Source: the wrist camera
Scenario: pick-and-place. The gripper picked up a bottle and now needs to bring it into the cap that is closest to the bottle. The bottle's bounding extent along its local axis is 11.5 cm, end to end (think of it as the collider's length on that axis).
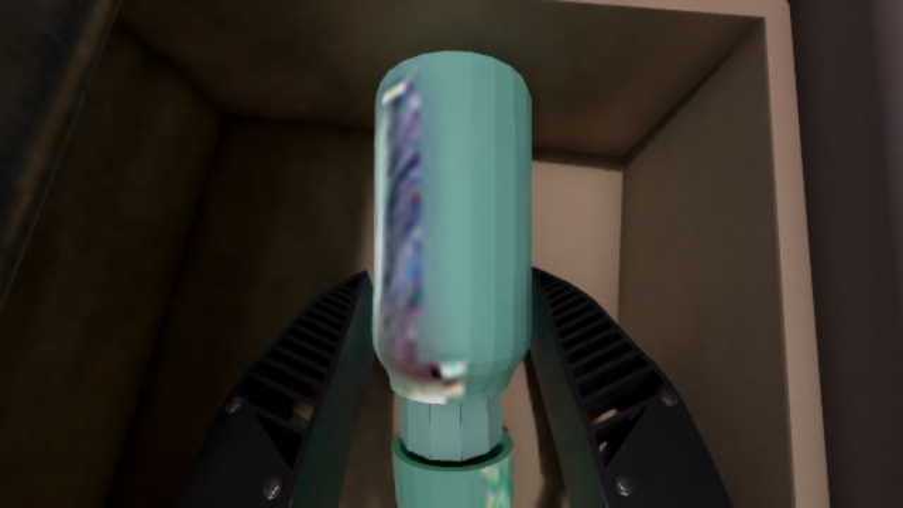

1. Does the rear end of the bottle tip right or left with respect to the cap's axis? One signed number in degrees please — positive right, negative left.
-1
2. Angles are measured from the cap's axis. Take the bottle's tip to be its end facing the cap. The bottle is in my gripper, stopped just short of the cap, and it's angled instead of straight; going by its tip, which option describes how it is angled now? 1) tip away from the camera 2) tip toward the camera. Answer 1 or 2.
1
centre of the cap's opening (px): [452, 439]
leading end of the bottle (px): [451, 429]
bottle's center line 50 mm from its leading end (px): [448, 281]
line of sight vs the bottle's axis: 63°
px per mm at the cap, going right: 3.0
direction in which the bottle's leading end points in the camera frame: [0.02, 1.00, -0.05]
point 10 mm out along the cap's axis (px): [451, 407]
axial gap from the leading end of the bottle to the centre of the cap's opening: 3.1 mm
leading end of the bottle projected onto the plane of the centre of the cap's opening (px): [451, 439]
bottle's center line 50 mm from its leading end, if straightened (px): [449, 281]
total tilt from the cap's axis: 7°
